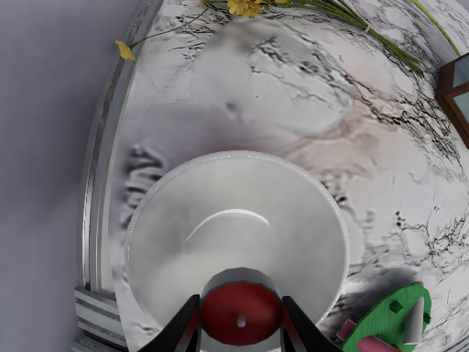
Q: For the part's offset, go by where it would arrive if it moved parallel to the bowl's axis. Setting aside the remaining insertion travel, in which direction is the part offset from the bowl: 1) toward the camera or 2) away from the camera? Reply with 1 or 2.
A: 2

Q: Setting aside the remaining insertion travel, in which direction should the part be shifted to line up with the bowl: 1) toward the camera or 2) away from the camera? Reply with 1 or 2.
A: 1
